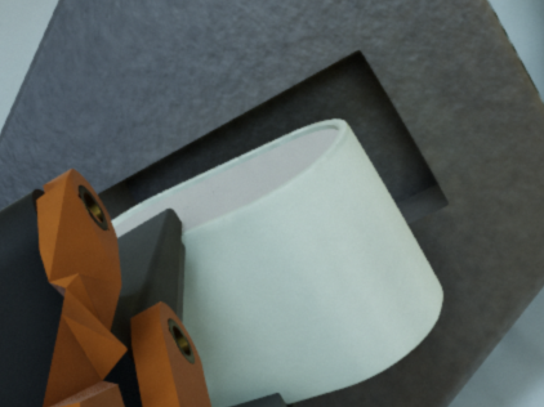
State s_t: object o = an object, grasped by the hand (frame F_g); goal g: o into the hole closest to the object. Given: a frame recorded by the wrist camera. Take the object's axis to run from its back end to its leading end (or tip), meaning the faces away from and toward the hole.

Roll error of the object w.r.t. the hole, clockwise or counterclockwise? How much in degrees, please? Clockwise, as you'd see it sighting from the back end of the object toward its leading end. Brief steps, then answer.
Across its leading end, its midline runs from [221, 163] to [310, 307]
Matched to the hole, that would run from [219, 164] to [311, 307]
So it's rolled about 1° clockwise
=> 1° clockwise

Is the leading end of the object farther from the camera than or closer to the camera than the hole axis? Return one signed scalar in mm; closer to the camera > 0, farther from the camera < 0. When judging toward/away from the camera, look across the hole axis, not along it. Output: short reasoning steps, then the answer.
Leading end at [266, 237], hole at [266, 200]
Gap along the axis ≈ 8.2 mm
Pushed straight in, it lands at [271, 223]
Its miss has a component of 19.2 px farther from the camera
Scale that way ≈ 3.7 px/mm
Offset = 19.2 / 3.7 = 5.2 mm
=> -5.2

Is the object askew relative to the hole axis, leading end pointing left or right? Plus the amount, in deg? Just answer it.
5° right

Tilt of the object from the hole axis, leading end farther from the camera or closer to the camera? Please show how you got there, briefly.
Leading end at [266, 237]
30 mm back along its center line: [225, 307]
If it were straight, that would be at [243, 297]
The difference has a component of 16.7 px farther from the camera
At about 4.19 px/mm, that's 16.7 / 4.19 = 4.0 mm
Its back end leans asin(4.0 / 30) = 8° that way, so its leading end points closer to the camera
=> Closer

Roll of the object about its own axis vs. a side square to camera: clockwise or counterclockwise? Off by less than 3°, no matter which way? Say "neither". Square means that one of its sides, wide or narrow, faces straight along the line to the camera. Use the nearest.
Clockwise
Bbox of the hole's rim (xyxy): [95, 48, 451, 329]
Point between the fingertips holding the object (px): [190, 334]
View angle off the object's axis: 34°
